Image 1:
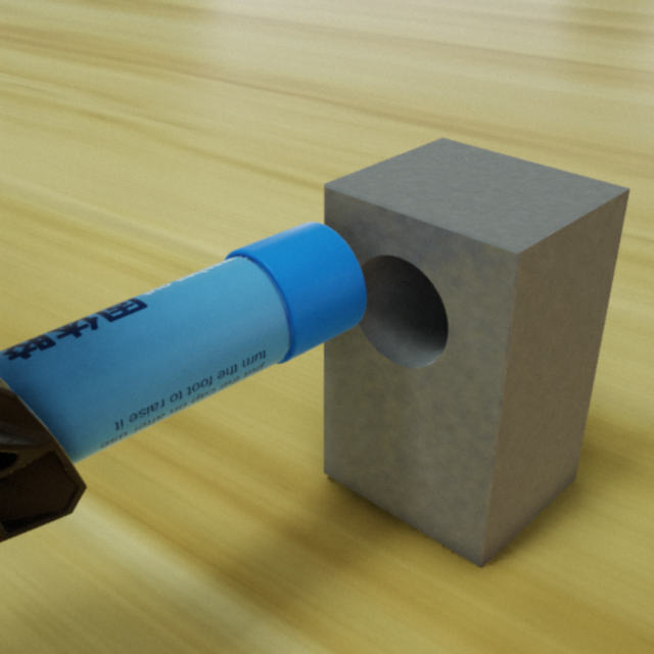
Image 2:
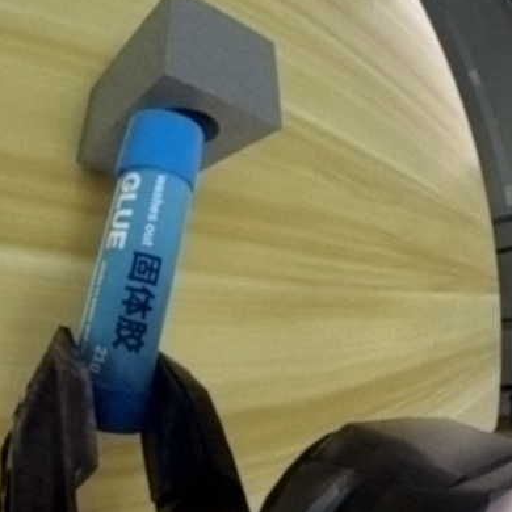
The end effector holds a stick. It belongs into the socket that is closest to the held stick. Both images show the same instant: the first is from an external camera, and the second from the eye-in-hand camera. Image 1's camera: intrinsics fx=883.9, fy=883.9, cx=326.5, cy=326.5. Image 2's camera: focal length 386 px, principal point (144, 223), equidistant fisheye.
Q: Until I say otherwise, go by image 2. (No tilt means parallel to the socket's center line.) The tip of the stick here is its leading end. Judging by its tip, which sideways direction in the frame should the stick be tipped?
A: Left
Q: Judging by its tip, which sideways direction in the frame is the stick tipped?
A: Right
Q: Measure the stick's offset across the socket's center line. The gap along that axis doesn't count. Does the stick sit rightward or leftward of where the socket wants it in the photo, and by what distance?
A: Leftward, 6.1 mm
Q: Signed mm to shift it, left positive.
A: -6.1 mm
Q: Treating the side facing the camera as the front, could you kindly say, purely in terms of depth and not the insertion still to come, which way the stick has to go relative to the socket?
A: Toward the back
